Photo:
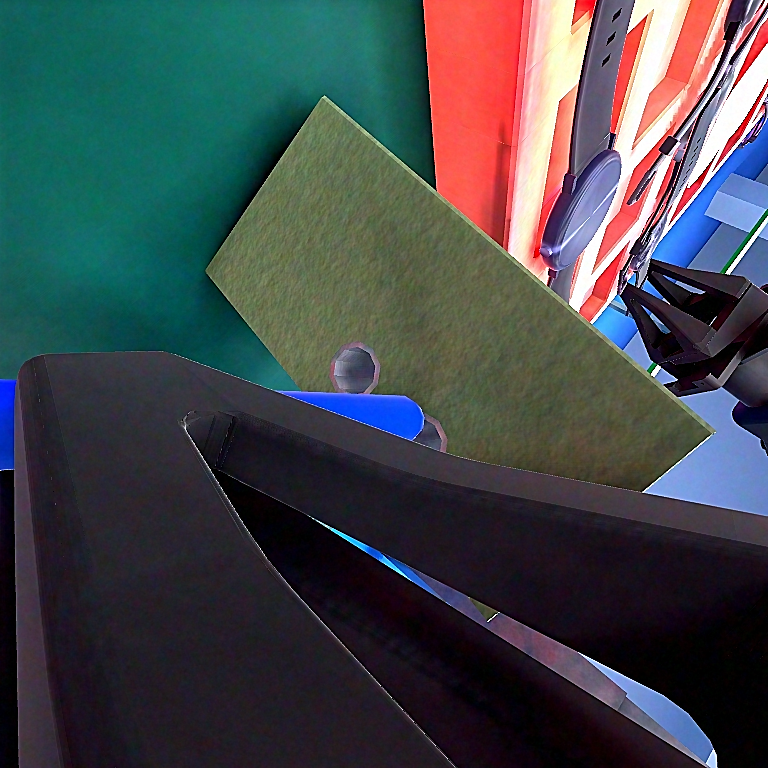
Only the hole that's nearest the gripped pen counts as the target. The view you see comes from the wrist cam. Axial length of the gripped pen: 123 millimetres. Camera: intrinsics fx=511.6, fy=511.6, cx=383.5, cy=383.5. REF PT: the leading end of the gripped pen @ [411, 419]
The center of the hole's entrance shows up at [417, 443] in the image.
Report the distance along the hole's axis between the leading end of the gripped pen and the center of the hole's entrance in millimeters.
9.0 mm
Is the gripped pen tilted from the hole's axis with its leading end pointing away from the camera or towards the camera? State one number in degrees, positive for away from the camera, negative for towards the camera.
-15
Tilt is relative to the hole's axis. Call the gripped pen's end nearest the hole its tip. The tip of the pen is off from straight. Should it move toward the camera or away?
away
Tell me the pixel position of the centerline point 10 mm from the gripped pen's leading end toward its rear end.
[369, 420]
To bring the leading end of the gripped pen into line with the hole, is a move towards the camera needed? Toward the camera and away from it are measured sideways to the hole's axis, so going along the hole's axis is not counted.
no
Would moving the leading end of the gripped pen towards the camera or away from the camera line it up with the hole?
away
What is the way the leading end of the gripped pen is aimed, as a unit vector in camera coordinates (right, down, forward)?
[0.67, 0.04, 0.74]
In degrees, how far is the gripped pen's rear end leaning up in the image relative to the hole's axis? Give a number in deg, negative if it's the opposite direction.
+3
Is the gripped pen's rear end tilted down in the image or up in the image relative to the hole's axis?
up
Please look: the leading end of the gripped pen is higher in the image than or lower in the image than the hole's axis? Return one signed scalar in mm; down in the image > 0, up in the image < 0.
-4.1
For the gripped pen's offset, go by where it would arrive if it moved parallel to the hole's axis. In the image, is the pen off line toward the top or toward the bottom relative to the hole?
Toward the top
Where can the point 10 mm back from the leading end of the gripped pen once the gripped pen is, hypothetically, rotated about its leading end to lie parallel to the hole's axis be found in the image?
[383, 421]
